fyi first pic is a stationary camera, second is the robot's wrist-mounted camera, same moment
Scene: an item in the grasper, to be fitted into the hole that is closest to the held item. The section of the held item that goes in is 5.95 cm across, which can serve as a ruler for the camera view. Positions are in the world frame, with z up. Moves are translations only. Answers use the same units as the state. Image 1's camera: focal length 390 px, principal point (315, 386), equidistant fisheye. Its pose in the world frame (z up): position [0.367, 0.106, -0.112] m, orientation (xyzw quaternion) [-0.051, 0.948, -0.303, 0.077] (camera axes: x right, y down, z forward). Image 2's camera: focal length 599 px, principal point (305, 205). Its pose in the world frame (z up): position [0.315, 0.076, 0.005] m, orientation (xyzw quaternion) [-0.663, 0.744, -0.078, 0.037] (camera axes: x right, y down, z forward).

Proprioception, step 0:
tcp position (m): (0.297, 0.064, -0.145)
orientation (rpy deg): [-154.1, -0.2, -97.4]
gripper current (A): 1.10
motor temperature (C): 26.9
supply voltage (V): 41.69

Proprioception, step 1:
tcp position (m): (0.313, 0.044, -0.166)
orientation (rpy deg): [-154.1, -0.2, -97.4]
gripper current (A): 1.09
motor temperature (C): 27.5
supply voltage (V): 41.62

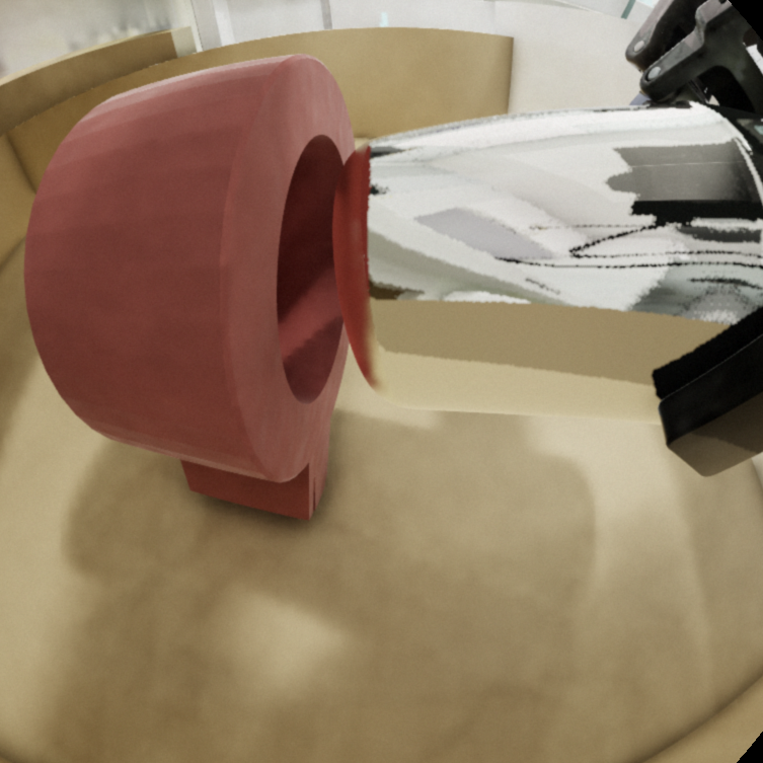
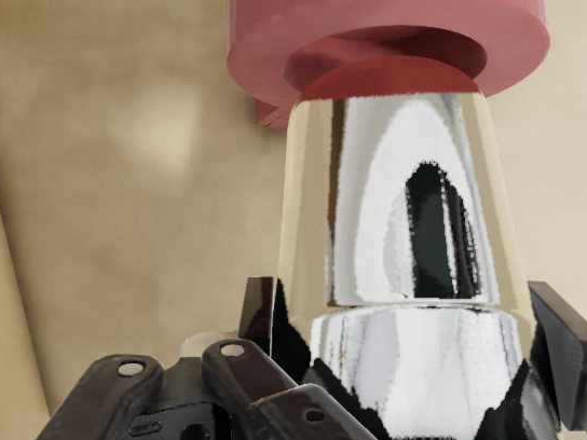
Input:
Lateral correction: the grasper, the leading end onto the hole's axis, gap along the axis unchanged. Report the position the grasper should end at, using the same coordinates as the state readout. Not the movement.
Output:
(0.313, 0.044, -0.166)
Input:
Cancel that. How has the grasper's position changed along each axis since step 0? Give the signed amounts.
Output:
(0.016, -0.020, -0.021)
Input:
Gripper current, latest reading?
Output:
1.09 A
